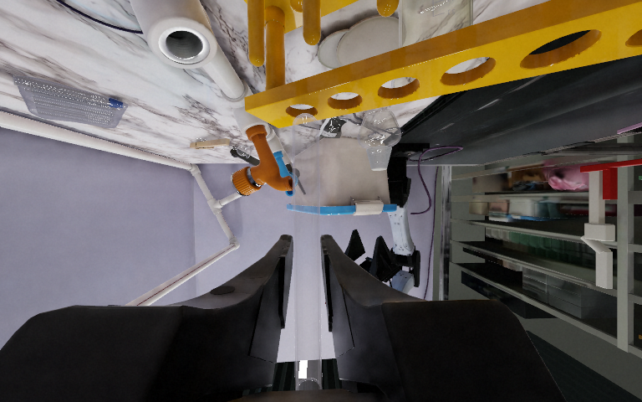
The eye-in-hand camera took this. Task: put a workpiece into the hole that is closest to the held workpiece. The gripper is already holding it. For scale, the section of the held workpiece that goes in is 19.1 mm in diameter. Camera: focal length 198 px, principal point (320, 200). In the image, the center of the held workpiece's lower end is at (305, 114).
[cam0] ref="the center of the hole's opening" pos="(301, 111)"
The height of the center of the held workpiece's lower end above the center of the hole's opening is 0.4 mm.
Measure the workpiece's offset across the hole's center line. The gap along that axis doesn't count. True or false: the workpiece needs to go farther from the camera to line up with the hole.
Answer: False

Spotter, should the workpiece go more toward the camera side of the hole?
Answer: Yes
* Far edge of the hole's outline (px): (301, 118)
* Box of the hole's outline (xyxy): [285, 104, 317, 118]
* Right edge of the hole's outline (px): (317, 112)
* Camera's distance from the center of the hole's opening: 15.5 cm
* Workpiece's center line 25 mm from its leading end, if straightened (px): (306, 149)
